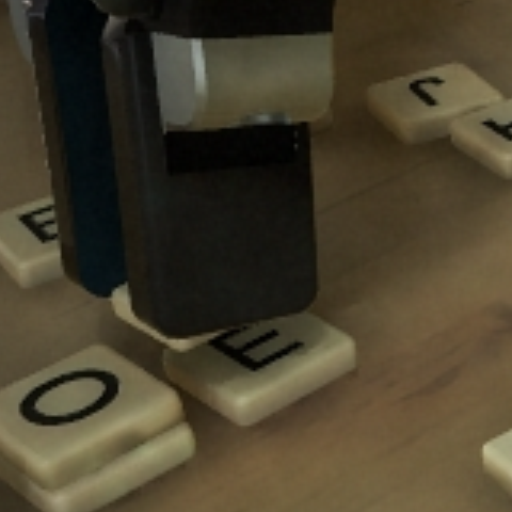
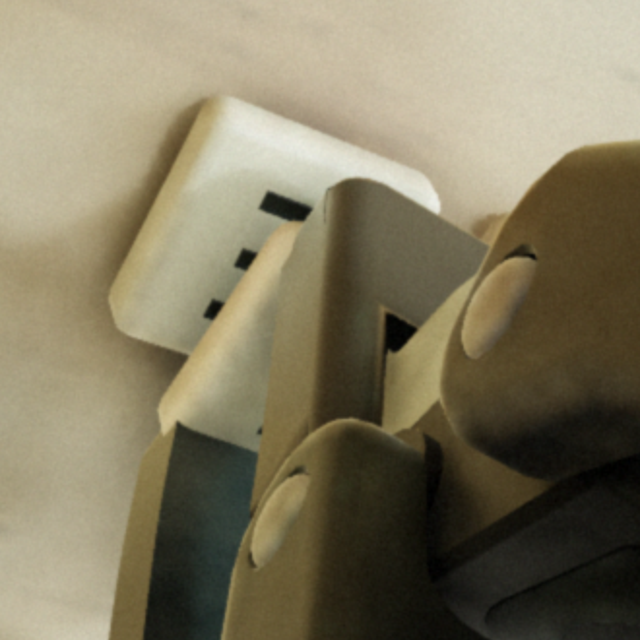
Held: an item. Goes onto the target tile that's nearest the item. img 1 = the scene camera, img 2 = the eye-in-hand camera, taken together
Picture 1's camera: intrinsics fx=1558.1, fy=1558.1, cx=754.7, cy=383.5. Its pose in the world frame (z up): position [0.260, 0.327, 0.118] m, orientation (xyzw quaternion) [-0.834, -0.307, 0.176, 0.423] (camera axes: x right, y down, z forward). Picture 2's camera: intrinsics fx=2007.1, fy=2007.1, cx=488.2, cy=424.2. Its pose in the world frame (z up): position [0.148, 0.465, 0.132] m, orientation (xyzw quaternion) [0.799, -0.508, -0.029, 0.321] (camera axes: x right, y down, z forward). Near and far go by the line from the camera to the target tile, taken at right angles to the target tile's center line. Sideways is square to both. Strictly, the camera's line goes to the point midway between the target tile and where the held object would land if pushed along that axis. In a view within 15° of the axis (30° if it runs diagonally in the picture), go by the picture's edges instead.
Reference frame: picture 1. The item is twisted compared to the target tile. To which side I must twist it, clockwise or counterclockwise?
Counterclockwise
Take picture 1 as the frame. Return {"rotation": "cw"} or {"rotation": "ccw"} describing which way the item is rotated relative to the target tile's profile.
{"rotation": "cw"}
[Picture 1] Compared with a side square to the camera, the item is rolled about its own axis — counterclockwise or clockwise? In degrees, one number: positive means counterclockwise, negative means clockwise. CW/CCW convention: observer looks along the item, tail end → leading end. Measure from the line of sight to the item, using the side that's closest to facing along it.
20
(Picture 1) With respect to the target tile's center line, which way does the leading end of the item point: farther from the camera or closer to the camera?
closer
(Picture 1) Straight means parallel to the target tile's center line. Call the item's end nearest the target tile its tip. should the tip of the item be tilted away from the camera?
yes
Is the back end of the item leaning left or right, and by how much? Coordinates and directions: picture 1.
Left, 4°
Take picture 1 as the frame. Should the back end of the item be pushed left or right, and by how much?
Right, 4°
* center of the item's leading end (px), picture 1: (212, 301)
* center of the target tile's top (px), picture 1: (257, 343)
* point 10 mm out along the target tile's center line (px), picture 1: (240, 279)
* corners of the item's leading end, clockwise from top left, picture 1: (112, 314), (240, 253), (313, 287), (181, 354)
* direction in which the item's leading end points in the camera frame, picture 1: [0.14, 0.84, 0.53]
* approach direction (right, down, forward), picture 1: [0.03, 0.81, 0.58]
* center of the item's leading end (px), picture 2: (330, 358)
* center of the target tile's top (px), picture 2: (281, 268)
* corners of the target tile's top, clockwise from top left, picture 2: (221, 111), (452, 202), (335, 408), (107, 334)
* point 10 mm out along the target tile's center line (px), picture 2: (309, 337)
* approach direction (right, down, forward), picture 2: [-0.28, -0.54, 0.79]
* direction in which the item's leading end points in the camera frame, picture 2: [-0.24, -0.64, 0.73]
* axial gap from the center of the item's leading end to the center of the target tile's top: 7 mm
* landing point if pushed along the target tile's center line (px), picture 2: (308, 306)
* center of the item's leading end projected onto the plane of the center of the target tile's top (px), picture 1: (226, 349)
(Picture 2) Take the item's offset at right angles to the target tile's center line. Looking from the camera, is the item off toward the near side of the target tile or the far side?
Far side
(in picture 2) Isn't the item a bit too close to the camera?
No
